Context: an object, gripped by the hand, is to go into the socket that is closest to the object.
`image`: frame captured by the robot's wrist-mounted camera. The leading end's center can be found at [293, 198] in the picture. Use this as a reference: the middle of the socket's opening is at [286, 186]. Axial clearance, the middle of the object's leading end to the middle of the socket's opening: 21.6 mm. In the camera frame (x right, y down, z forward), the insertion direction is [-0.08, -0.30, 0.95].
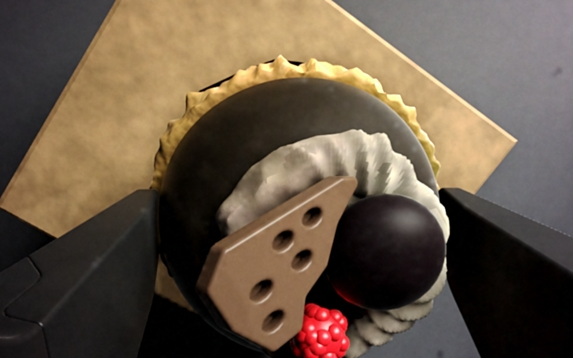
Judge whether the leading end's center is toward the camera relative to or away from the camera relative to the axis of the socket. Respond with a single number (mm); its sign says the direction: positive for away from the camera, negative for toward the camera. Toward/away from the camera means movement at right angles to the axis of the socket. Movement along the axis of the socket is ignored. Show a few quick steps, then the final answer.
Leading end at [293, 198], socket at [286, 186]
Gap along the axis ≈ 21.6 mm
Pushed straight in, it lands at [285, 171]
Its miss has a component of 14.6 px toward the camera
Scale that way ≈ 3.58 px/mm
Offset = 14.6 / 3.58 = 4.1 mm
Answer: -4.1
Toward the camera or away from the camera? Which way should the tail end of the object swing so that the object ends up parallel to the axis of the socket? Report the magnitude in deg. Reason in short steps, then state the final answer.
If it were straight, the object would be seen about 20° from end-on
It's seen about 24° from end-on
Its tail end leans 24 - 20 = 4° away from the camera, so its leading end points toward the camera
Answer: 4 deg toward
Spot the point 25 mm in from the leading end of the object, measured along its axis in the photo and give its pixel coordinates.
[307, 252]
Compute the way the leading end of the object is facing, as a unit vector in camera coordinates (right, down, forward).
[-0.09, -0.37, 0.93]
